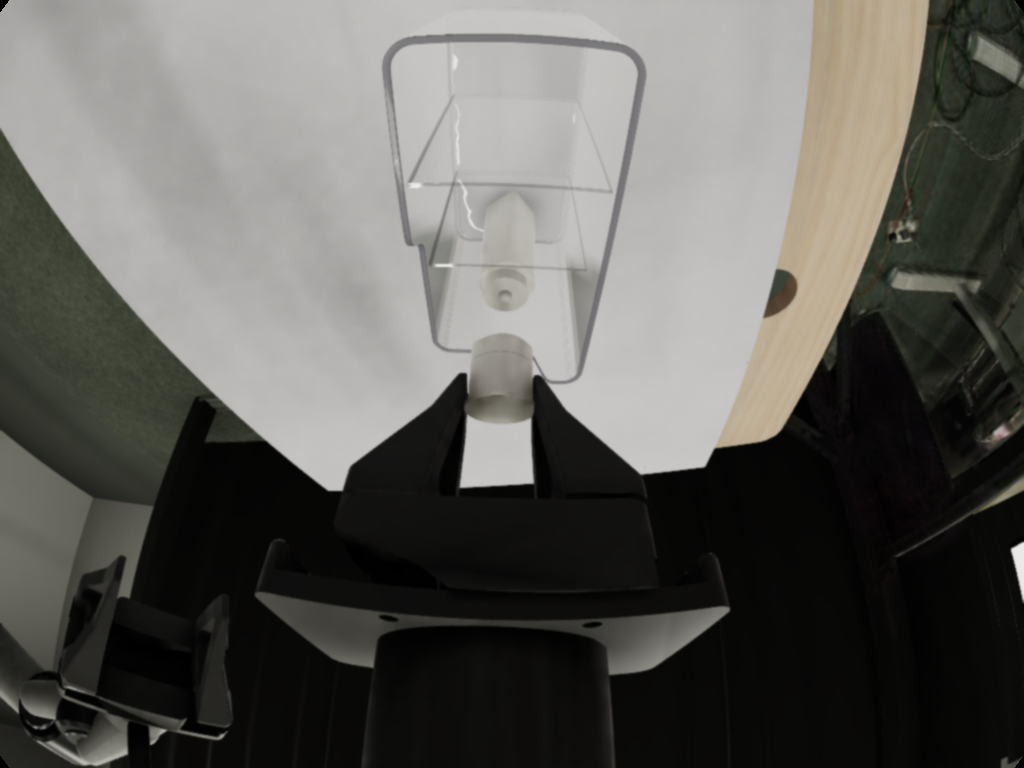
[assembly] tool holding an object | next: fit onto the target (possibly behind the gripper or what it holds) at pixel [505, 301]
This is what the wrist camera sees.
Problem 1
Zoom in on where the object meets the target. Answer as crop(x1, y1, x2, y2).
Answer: crop(440, 260, 590, 410)
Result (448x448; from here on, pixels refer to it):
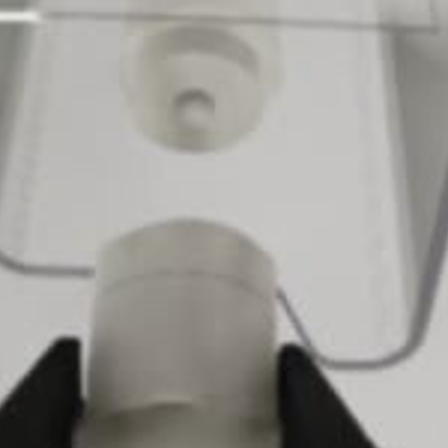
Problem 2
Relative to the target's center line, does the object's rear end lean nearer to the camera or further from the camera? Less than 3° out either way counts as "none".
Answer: further
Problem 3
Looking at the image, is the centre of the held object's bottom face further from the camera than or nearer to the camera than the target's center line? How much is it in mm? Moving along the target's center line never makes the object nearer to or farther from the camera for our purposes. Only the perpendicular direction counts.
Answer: further, 8.6 mm
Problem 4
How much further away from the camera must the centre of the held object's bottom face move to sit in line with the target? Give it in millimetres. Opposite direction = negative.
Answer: -8.6
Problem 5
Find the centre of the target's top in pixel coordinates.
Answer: x=194, y=123
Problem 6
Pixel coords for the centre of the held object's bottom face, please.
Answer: x=186, y=268
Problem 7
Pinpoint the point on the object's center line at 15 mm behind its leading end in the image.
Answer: x=182, y=369
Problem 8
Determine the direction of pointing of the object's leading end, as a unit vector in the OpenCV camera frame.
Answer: [0.02, -0.89, 0.45]
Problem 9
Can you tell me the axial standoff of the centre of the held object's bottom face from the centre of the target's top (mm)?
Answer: 19.2 mm
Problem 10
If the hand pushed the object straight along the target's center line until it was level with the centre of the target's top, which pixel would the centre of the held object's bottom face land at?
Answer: x=190, y=167
